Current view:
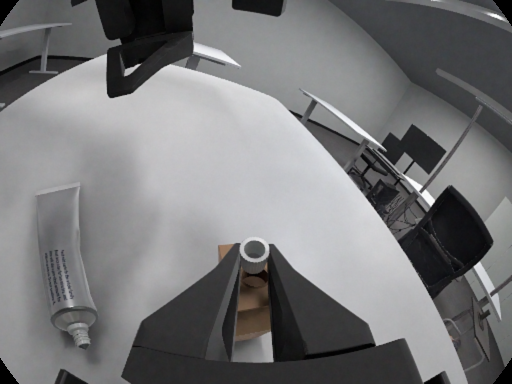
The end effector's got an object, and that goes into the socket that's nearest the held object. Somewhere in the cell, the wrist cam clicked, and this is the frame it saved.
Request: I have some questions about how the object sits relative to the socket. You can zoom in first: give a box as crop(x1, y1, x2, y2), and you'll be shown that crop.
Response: crop(190, 200, 290, 300)
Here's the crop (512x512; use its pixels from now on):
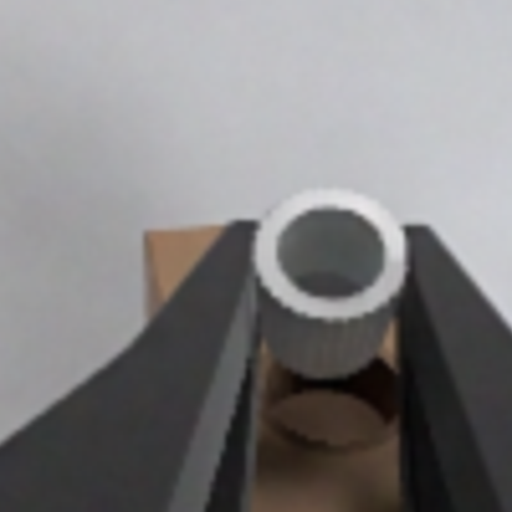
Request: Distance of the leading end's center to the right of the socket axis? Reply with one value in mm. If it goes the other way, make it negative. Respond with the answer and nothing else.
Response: -2.2
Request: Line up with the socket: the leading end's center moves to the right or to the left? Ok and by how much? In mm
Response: right, 2.2 mm
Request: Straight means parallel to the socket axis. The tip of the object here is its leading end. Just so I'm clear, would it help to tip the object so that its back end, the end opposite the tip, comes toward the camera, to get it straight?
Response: No
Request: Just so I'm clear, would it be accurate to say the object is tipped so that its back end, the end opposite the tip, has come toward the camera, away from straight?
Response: Yes
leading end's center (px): (322, 325)
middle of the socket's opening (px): (332, 389)
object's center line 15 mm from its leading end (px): (330, 257)
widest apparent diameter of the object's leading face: 128 px
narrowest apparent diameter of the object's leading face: 111 px
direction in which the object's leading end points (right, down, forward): [-0.07, 0.73, 0.68]
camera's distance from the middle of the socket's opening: 13.0 cm
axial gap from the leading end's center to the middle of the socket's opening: 10.4 mm
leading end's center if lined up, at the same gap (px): (341, 329)
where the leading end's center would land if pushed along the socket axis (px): (314, 385)
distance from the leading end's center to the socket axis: 2.2 mm
